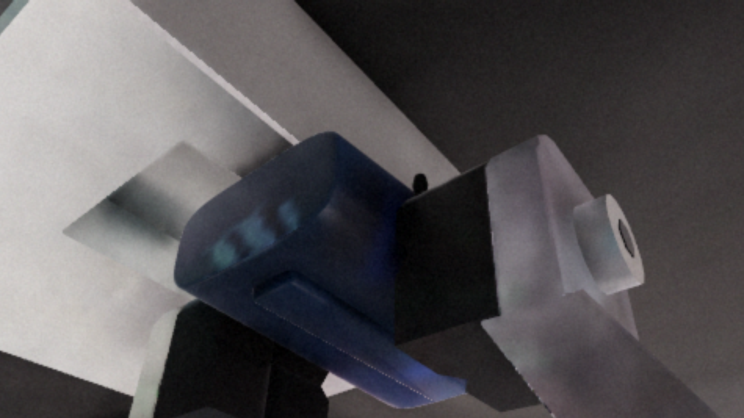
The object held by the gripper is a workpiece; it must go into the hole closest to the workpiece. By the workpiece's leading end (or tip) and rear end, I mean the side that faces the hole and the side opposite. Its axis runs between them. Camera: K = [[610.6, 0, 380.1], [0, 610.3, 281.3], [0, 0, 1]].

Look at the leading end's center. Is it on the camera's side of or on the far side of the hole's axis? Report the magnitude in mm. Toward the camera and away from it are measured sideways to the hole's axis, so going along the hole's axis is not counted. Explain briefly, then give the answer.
Leading end at [375, 248], hole at [250, 267]
Gap along the axis ≈ 2.5 mm
Pushed straight in, it lands at [375, 232]
Its miss has a component of 43.3 px towards the camera
Scale that way ≈ 4.6 px/mm
Offset = 43.3 / 4.6 = 9.4 mm
Answer: 9.4 mm to the camera's side
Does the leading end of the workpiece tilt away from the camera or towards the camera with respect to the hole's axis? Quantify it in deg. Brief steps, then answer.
If it were straight, the workpiece would be seen about 53° from end-on
It's seen about 55° from end-on
Its rear end leans 55 - 53 = 2° away from the camera, so its leading end points towards the camera
Answer: 2° towards
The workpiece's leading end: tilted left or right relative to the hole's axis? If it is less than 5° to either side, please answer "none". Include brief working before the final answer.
Leading end at [375, 248]
10 mm back along its center line: [375, 320]
If it were straight, that would be at [376, 319]
The difference has a component of 0.5 px left
At about 8.83 px/mm, that's 0.5 / 8.83 = 0.1 mm
Its rear end leans asin(0.1 / 10) = 1° that way, so its leading end points right
Answer: none
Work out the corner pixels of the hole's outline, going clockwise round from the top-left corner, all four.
[56, 233], [191, 133], [417, 295], [286, 348]
